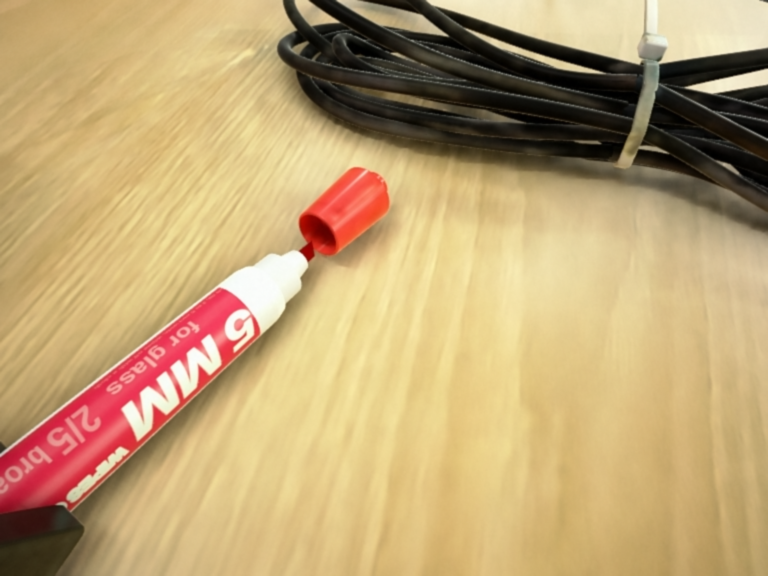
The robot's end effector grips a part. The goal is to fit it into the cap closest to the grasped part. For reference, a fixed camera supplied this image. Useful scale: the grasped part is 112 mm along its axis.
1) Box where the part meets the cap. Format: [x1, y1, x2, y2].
[240, 180, 380, 320]
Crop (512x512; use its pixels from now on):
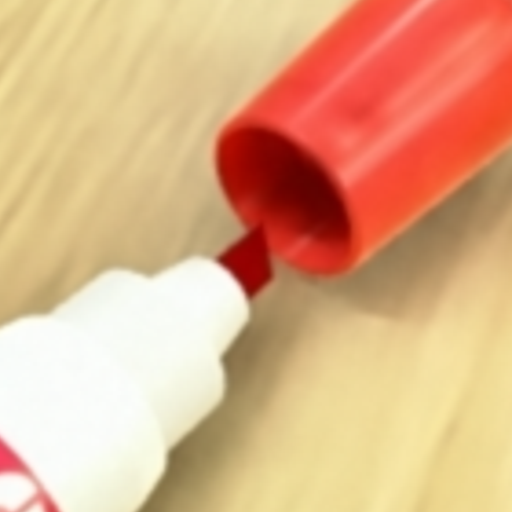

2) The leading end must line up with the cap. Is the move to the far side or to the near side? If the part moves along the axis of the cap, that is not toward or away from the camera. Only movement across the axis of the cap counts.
near side

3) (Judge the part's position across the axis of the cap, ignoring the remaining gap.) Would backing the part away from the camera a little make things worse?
Yes

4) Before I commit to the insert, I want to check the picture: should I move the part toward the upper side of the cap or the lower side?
Move it toward the upper side in the picture.

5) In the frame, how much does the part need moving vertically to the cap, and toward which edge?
1 mm, toward the top edge
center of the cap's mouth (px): (284, 199)
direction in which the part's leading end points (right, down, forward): [0.57, -0.59, 0.57]
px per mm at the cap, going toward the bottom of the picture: 13.0
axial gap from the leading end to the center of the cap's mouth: 3 mm
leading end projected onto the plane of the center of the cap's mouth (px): (285, 220)
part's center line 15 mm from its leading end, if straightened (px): (132, 350)
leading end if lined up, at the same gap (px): (263, 217)
